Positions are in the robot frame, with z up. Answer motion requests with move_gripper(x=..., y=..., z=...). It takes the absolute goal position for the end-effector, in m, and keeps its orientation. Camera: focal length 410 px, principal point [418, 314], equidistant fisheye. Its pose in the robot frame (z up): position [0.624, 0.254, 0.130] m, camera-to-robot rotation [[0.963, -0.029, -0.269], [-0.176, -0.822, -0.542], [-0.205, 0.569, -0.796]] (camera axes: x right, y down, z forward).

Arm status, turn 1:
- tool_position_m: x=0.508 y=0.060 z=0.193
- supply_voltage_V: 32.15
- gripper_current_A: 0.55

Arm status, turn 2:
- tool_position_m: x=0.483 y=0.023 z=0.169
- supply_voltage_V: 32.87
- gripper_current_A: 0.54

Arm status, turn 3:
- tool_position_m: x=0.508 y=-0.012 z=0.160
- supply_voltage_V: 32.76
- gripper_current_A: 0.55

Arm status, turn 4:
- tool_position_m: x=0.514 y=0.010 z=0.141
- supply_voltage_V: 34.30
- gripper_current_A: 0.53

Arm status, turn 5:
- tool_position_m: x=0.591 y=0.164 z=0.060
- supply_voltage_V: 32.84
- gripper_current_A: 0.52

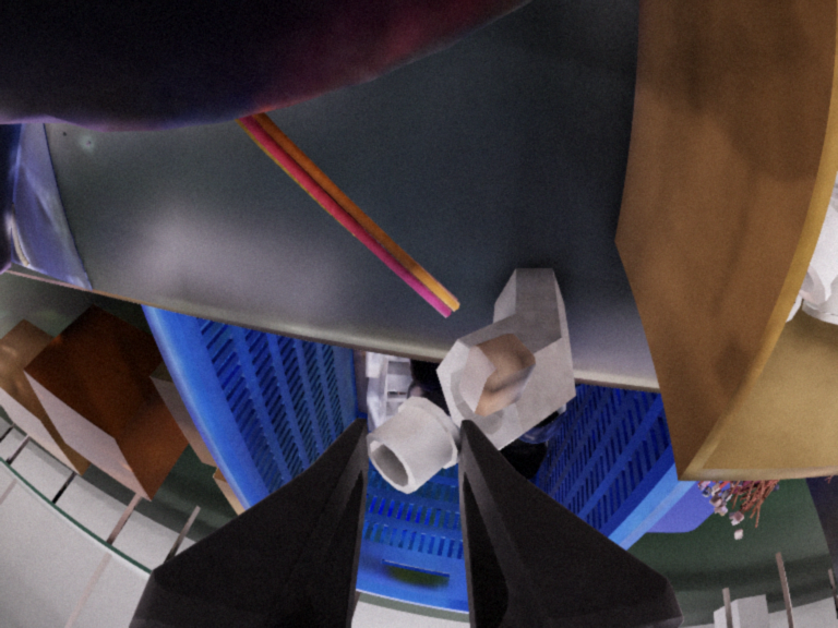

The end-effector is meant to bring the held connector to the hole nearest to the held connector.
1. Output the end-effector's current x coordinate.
0.591
